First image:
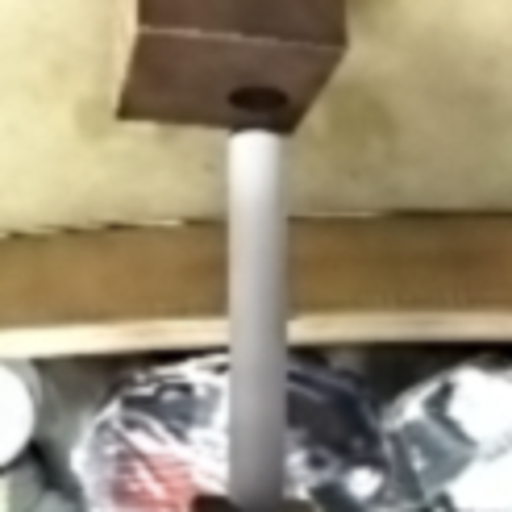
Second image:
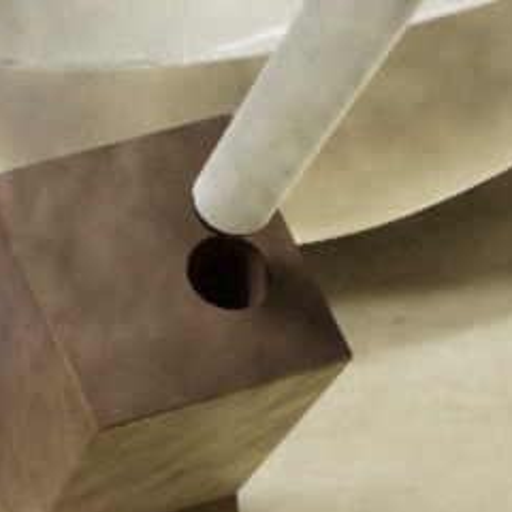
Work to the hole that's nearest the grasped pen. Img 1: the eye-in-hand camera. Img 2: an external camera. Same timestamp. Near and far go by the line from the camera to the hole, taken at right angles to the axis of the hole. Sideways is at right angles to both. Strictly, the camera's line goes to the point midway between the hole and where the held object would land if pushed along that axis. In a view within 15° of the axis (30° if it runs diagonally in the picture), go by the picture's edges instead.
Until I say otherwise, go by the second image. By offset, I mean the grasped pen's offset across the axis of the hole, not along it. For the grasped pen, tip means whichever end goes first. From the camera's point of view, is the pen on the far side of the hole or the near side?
The far side
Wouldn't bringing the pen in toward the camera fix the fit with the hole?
Yes
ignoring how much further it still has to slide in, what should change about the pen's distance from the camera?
make it closer
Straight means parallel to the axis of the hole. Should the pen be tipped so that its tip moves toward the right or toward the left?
Its tip should move toward the right.
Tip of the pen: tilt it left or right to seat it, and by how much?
Right by 2°
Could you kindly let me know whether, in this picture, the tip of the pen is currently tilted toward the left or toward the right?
The tip is tilted toward the left.
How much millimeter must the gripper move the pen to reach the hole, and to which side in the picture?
3.5 mm to the right
